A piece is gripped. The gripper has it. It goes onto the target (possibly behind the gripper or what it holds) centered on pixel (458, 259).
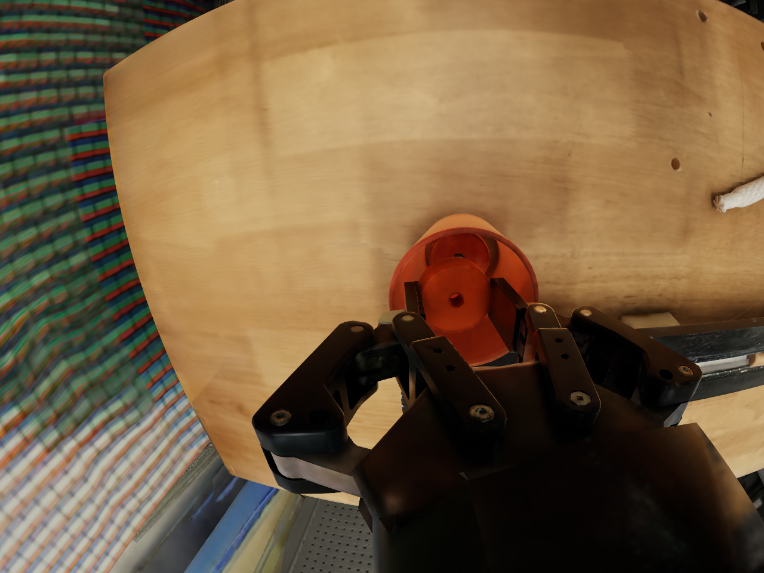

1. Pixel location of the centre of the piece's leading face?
(452, 291)
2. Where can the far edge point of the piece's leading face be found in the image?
(451, 323)
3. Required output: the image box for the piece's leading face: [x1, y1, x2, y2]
[416, 256, 487, 323]
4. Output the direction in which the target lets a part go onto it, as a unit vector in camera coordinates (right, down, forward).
[0.21, -0.41, 0.89]
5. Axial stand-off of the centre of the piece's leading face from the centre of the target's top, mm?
37.0 mm
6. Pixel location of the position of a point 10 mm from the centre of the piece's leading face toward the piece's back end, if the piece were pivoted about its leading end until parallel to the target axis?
(451, 300)
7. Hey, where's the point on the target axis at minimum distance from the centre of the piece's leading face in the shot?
(458, 284)
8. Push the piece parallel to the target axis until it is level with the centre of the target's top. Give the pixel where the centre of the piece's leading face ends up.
(453, 265)
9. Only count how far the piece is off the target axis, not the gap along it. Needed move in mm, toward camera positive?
4.3 mm
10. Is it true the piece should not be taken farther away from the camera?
Yes
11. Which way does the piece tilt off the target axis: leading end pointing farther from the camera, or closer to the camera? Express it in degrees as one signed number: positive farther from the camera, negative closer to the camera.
2
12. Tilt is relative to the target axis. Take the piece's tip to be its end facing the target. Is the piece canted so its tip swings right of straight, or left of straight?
Left
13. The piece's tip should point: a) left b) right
b
